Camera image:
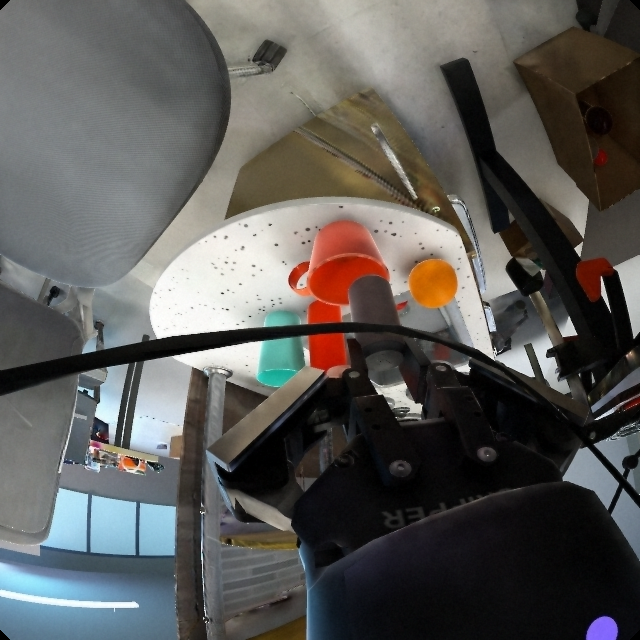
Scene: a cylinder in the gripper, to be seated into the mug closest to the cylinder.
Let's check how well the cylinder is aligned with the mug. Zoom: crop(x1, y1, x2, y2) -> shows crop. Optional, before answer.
crop(250, 170, 500, 420)
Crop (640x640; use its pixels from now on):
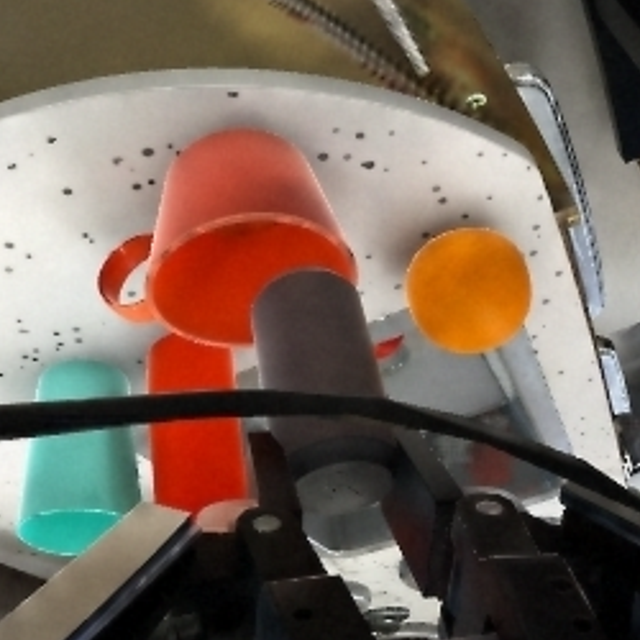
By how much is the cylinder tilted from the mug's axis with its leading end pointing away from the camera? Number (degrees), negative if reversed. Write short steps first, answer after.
If it were straight, the cylinder would be seen about 53° from end-on
It's seen about 47° from end-on
Its rear end leans 53 - 47 = 6° nearer to the camera, so its leading end points further from the camera
=> +6
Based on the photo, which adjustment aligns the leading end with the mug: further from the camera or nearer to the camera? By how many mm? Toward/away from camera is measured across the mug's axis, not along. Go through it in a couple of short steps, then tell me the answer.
Leading end at (303, 299), mug at (252, 288)
Gap along the axis ≈ 14.4 mm
Pushed straight in, it lands at (296, 256)
Its miss has a component of 25.9 px nearer to the camera
Scale that way ≈ 2.4 px/mm
Offset = 25.9 / 2.4 = 10.8 mm
=> Further, 10.8 mm
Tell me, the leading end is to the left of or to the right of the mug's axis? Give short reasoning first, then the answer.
Leading end at (303, 299), mug at (252, 288)
Gap along the axis ≈ 14.4 mm
Pushed straight in, it lands at (296, 256)
Its miss has a component of 48.3 px to the right
Scale that way ≈ 3.77 px/mm
Offset = 48.3 / 3.77 = 12.8 mm
=> Right
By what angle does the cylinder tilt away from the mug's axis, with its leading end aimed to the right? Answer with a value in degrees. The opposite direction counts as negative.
-1
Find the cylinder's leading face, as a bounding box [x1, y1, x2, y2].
[254, 263, 352, 332]
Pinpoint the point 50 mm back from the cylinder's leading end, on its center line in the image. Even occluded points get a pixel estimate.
(337, 472)
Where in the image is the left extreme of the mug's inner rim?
(154, 303)
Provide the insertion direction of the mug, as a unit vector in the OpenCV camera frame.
[-0.04, -0.85, 0.53]
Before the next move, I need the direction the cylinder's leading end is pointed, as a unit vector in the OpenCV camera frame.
[-0.05, -0.79, 0.61]
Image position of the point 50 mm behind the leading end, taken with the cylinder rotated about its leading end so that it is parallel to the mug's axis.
(332, 484)
